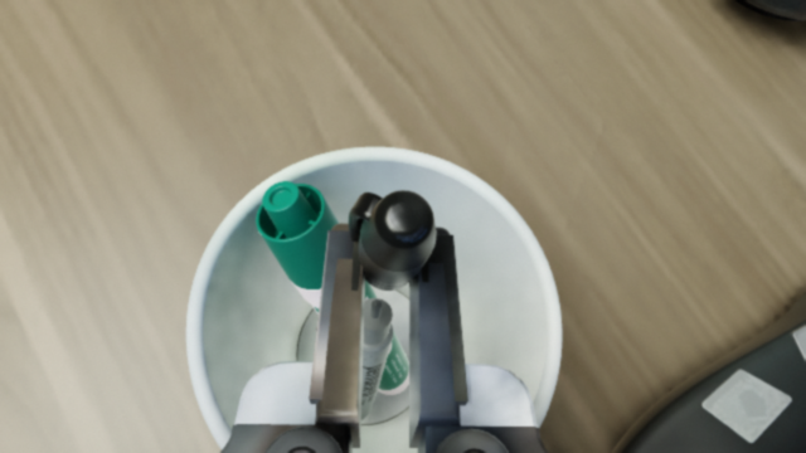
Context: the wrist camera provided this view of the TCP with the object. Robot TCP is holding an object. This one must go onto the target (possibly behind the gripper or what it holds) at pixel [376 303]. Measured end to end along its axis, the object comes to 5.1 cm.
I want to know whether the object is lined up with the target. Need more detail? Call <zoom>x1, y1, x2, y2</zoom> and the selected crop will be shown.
<zoom>310, 200, 470, 360</zoom>
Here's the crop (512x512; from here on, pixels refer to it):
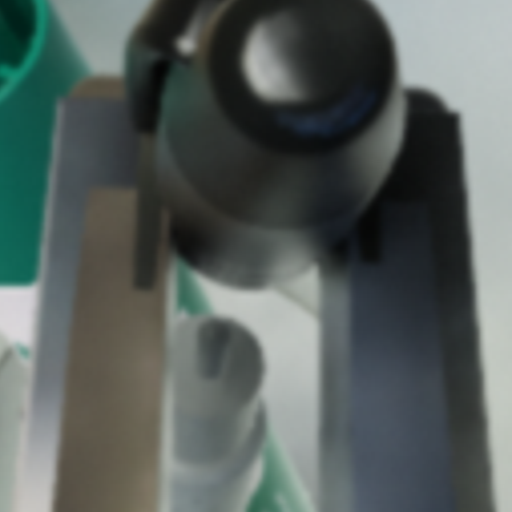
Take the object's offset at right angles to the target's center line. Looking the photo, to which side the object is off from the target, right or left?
Right
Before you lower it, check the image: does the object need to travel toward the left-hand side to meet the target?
Yes
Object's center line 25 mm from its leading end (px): [269, 145]
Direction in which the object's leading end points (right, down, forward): [-0.06, 0.17, 0.98]
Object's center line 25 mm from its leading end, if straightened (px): [284, 86]
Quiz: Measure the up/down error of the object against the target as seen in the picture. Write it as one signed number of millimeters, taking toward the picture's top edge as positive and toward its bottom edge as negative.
+5.8 mm
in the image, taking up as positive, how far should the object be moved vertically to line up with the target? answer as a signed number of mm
-5.8 mm
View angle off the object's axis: 6°
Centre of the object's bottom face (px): [251, 197]
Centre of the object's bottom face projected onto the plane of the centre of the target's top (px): [234, 257]
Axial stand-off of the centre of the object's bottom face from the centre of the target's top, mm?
Unclear when looking along the axis: probably 8 to 22 mm. A side view would help.
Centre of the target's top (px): [214, 332]
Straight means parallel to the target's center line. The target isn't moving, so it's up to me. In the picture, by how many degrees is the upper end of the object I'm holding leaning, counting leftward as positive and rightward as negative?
2°
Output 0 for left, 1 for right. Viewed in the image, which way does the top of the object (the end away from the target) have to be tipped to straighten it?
1
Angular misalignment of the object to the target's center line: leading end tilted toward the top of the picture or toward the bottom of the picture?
Up
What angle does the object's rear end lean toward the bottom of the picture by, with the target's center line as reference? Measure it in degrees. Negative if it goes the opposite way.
7
